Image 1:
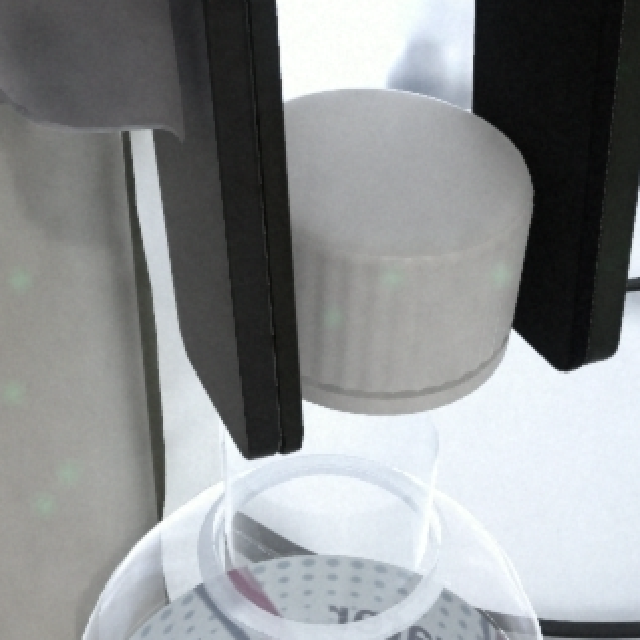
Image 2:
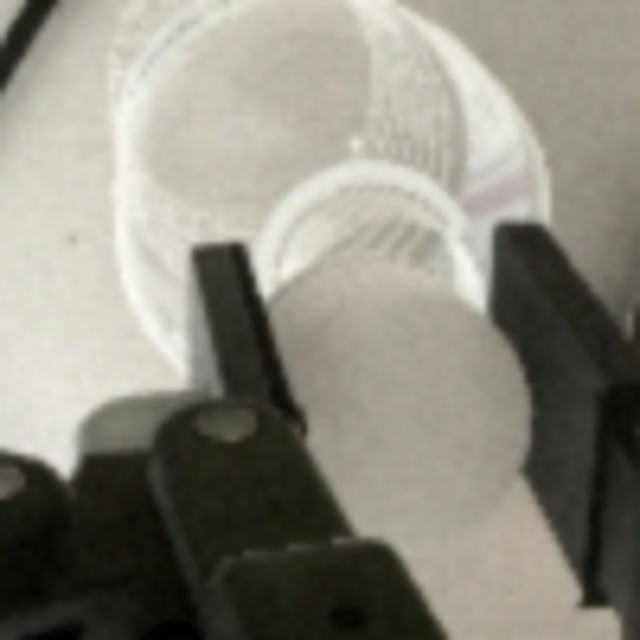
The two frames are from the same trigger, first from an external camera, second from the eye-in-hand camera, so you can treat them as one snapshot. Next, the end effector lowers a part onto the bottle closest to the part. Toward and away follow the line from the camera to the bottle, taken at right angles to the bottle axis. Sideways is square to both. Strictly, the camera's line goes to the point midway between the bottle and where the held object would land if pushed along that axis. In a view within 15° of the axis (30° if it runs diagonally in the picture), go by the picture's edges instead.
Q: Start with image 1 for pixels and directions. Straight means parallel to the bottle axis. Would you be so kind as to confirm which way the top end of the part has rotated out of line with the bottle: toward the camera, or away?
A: Toward

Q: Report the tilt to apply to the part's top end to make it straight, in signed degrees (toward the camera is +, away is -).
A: -4.4°

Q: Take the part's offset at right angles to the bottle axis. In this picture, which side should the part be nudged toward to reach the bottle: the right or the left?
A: It should be nudged toward the left.

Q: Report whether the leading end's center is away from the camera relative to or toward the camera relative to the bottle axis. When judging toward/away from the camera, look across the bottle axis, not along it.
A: away

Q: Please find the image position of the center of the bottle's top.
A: [334, 435]

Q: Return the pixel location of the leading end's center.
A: [375, 316]

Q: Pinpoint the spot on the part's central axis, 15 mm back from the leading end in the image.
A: [384, 191]

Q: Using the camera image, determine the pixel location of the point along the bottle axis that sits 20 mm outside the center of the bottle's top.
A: [341, 276]

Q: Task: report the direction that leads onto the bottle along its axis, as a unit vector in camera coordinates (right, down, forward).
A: [-0.16, 0.72, 0.67]

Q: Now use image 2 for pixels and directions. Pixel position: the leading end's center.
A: [362, 377]

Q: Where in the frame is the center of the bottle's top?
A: [390, 313]

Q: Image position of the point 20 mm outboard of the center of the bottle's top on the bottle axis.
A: [426, 370]

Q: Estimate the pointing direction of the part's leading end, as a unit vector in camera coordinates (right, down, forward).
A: [-0.10, -0.07, 0.99]

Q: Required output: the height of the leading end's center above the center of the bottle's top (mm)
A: 11.9 mm

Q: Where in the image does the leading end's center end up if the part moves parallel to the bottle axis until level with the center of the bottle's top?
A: [345, 343]

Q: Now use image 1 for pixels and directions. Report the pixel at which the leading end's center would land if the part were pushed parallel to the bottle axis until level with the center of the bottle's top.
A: [368, 403]
